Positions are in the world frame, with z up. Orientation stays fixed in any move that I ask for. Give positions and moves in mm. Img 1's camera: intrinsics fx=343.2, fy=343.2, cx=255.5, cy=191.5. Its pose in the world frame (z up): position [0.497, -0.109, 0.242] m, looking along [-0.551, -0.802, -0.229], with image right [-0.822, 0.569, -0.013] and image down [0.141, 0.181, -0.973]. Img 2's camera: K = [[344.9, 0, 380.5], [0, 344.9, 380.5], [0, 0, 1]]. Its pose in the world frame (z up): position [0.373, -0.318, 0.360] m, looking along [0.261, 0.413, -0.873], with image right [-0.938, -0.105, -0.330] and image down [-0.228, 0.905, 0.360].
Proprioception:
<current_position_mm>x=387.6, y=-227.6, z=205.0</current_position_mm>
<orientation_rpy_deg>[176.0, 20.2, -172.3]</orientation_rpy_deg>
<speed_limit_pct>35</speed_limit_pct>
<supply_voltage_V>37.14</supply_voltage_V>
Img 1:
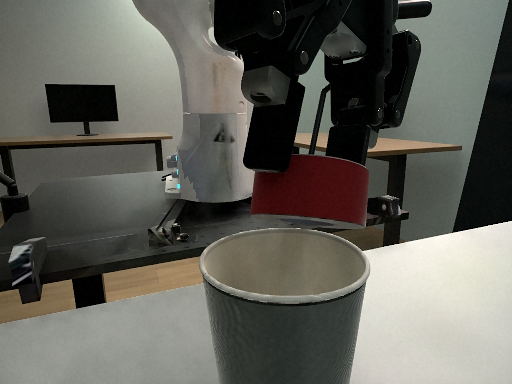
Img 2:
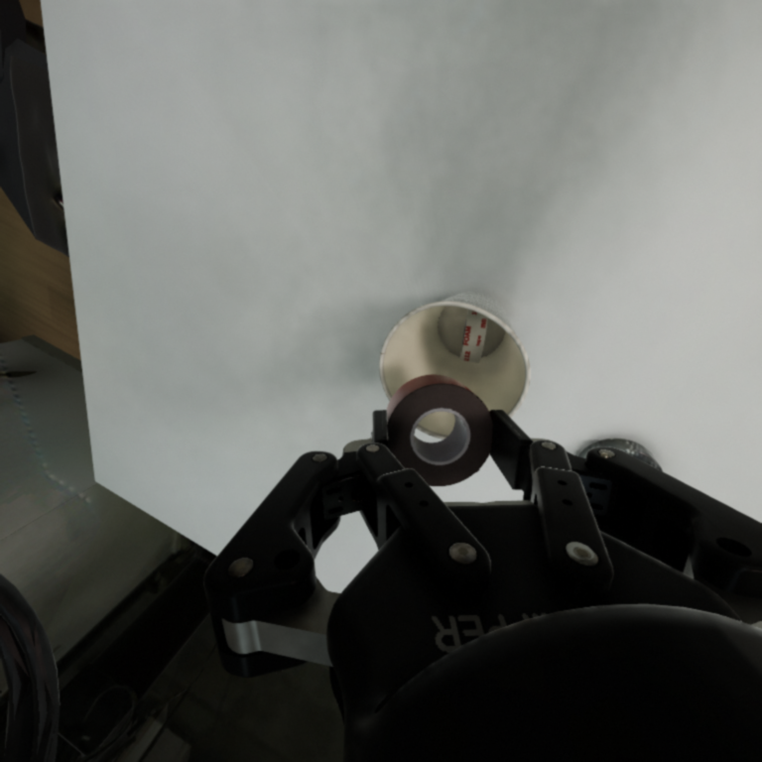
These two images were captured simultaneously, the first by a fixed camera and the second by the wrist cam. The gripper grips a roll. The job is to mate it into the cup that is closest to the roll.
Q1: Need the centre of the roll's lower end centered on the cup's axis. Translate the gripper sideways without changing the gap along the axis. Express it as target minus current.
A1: x=-1.9, y=-19.3, z=0.0
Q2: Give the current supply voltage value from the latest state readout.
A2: 37.14 V
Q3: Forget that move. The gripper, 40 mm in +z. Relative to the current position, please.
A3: x=0.0, y=0.0, z=40.0
